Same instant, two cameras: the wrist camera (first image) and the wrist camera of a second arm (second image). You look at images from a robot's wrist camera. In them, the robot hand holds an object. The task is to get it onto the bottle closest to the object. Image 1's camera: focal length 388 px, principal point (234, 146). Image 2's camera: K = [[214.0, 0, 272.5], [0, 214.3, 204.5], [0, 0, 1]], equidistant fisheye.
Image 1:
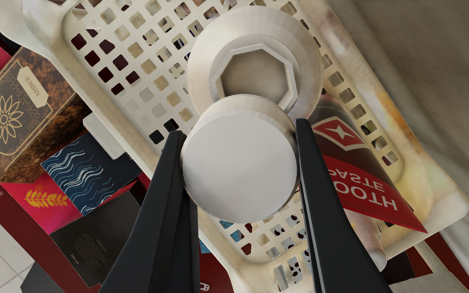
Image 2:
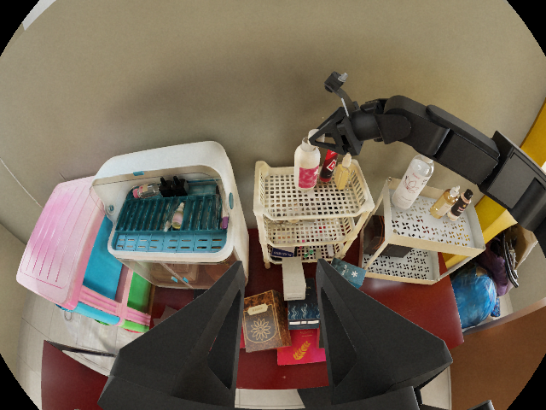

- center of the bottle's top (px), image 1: (254, 89)
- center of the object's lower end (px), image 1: (244, 146)
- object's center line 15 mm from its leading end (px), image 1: (241, 162)
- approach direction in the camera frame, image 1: [0.05, -0.27, 0.96]
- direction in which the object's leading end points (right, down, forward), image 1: [0.09, -0.29, 0.95]
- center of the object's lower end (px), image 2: (315, 142)
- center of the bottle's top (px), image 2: (308, 140)
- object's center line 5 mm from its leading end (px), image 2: (316, 140)
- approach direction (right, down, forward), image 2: [0.03, 0.61, 0.79]
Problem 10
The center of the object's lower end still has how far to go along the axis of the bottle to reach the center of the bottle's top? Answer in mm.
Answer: Can't tell exactly from this far: about 0 to 13 mm. A closer look would settle it.
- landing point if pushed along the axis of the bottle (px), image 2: (315, 143)
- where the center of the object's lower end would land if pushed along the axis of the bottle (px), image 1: (245, 142)
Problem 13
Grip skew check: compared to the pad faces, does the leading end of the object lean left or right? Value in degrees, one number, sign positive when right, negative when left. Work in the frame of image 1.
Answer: 0
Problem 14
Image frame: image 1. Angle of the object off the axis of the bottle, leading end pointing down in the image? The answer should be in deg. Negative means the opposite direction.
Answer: -1
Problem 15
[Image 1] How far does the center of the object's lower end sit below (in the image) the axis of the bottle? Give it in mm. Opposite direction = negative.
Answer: 18.0
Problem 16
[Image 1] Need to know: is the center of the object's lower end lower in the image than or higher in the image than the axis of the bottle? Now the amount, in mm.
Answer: 18.0 mm lower
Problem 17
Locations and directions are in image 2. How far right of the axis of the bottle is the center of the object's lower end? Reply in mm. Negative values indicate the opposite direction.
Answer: 15.2
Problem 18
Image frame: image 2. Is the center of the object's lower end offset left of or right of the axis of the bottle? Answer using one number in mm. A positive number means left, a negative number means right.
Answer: -15.2
